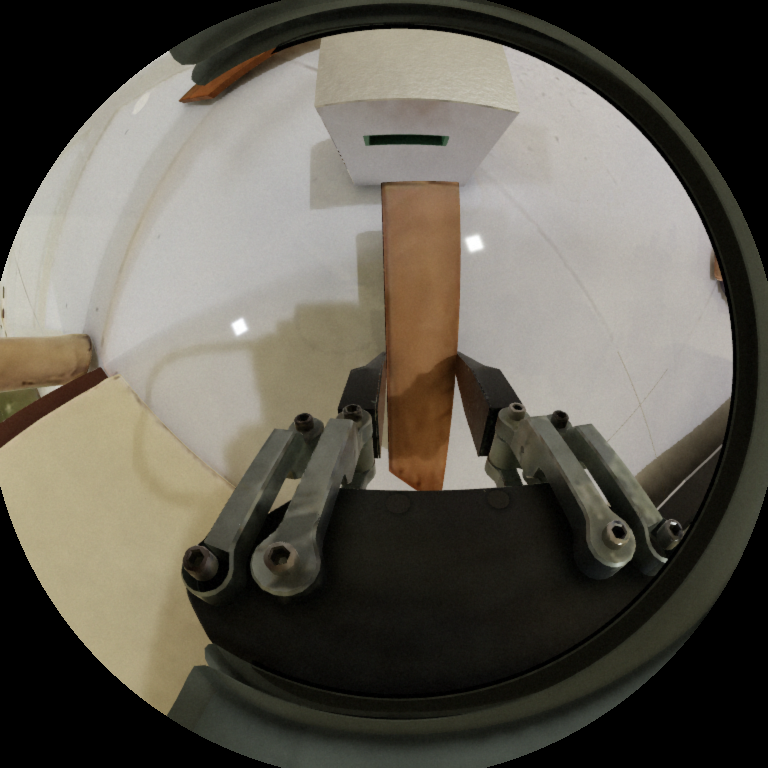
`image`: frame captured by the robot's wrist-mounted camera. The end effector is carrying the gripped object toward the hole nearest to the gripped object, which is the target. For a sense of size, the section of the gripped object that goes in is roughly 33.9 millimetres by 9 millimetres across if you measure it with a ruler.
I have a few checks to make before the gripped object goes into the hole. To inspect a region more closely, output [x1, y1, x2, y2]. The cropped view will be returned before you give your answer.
[210, 50, 570, 410]
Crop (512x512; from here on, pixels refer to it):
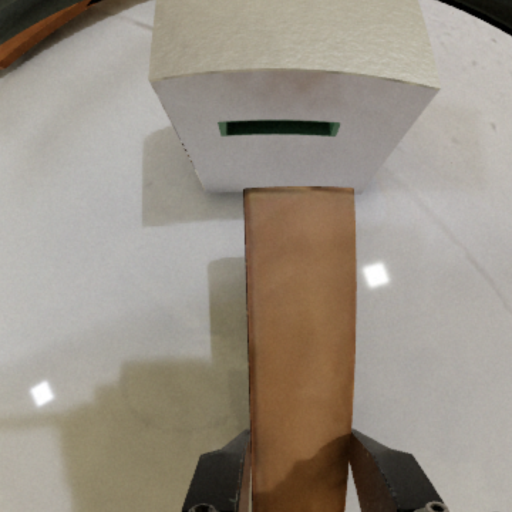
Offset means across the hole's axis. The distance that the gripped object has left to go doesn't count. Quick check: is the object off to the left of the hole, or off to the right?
It's off to the right.
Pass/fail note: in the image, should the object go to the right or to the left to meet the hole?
To the left
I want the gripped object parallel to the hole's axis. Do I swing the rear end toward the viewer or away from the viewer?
Toward
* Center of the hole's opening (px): [279, 127]
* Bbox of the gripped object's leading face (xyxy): [243, 184, 354, 194]
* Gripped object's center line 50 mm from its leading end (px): [301, 338]
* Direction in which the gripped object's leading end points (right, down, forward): [-0.03, -0.91, -0.41]
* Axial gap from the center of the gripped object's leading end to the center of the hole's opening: 24 mm
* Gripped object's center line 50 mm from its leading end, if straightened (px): [300, 339]
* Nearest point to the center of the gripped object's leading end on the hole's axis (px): [281, 188]
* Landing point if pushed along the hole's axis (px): [295, 127]
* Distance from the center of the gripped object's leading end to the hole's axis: 5 mm
